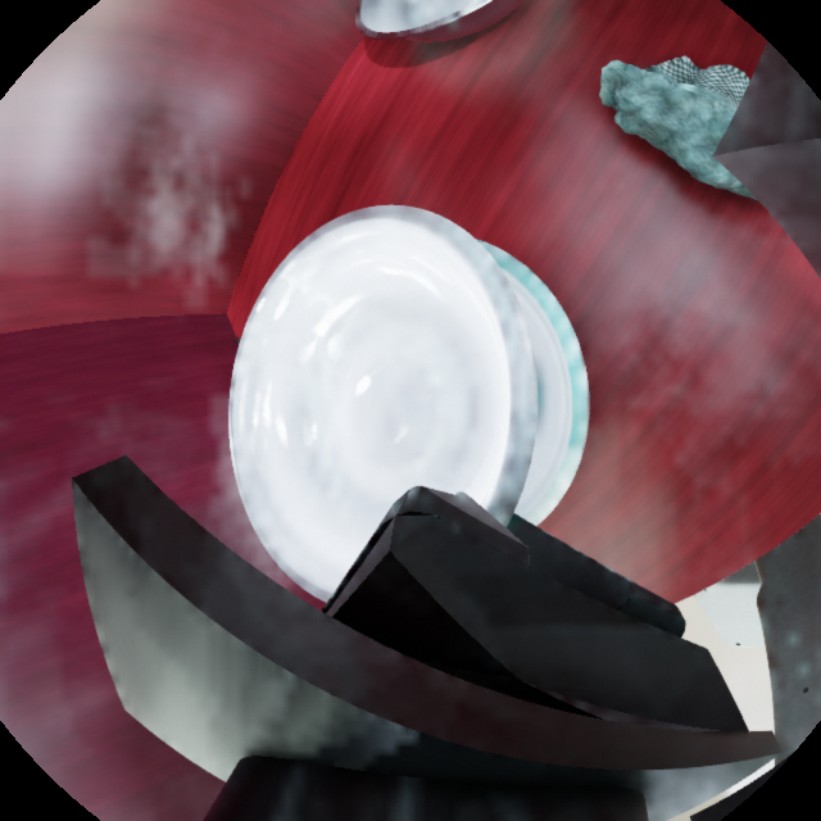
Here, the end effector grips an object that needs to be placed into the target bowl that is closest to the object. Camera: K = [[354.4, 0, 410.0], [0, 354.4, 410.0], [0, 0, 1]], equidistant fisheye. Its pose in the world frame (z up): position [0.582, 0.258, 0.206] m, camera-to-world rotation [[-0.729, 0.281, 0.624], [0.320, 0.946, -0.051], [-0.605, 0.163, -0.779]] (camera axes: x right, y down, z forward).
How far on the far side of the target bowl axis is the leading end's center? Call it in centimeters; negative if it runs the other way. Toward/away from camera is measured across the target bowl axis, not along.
0.18

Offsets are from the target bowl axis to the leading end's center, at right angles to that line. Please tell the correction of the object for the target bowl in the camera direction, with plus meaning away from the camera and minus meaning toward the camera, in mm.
-1.8 mm

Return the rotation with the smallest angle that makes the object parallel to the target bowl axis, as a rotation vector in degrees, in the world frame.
[-11, 6, 0]

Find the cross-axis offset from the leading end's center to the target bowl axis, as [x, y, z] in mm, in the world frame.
[-1.9, -0.5, 0.0]

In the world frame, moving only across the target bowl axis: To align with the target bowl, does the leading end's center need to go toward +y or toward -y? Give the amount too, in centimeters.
-y, 0.05 cm

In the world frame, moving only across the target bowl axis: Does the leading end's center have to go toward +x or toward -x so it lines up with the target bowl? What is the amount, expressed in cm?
-x, 0.19 cm

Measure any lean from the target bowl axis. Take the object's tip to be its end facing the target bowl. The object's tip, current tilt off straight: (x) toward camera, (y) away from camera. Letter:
y

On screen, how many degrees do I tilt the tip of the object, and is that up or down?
11°, up

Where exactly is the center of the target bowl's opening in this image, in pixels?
(416, 401)

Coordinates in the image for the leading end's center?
(390, 409)

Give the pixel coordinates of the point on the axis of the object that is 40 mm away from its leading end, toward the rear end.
(333, 405)

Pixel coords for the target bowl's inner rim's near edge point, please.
(568, 364)

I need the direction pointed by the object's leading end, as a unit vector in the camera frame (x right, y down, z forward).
[0.58, 0.05, 0.82]

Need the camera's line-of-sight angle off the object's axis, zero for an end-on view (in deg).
39 degrees

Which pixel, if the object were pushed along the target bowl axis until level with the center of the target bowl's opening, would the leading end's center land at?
(414, 403)

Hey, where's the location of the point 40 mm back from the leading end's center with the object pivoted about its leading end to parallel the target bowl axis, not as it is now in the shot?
(331, 424)

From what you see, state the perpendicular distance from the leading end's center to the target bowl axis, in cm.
0.20 cm
